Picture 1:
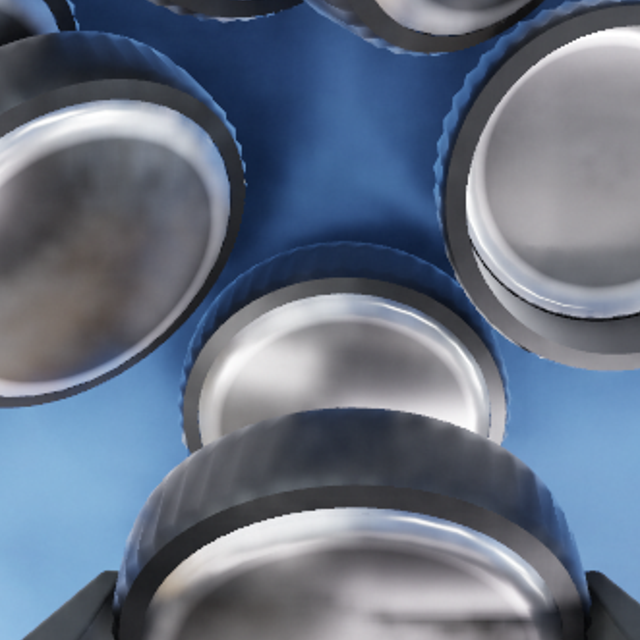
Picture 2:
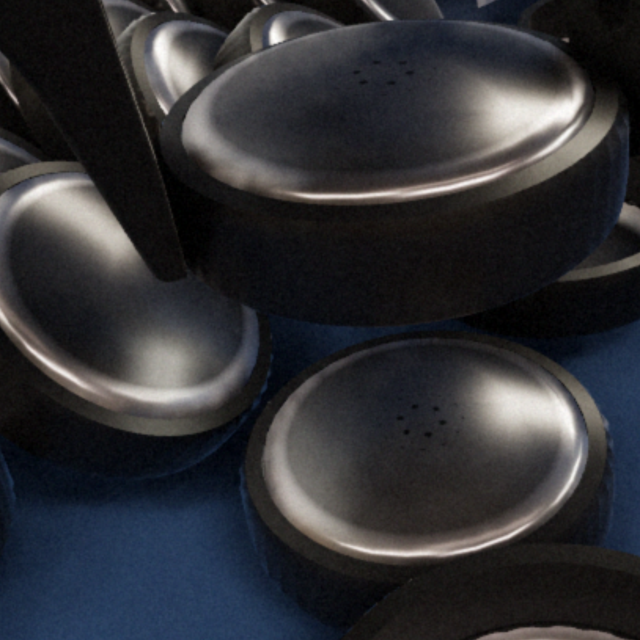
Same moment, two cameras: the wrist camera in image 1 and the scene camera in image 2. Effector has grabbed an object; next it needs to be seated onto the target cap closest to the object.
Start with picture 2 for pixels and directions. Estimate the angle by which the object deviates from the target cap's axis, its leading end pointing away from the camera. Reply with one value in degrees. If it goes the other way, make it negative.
1
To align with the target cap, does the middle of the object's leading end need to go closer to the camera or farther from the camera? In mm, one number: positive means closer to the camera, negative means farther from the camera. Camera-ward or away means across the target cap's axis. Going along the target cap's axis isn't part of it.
1.9
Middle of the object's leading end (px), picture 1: (350, 590)
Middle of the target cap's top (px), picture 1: (344, 438)
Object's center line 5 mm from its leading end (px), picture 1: (351, 619)
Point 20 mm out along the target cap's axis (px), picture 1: (346, 515)
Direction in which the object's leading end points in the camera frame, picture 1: [-0.01, -0.46, 0.89]
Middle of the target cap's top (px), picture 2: (421, 419)
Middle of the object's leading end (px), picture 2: (395, 193)
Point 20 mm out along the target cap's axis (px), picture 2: (409, 312)
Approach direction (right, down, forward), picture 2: [0.10, 0.79, 0.60]
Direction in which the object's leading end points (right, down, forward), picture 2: [0.09, 0.78, 0.61]
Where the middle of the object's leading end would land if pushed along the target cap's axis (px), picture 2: (418, 411)
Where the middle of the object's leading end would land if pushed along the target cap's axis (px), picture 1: (346, 429)
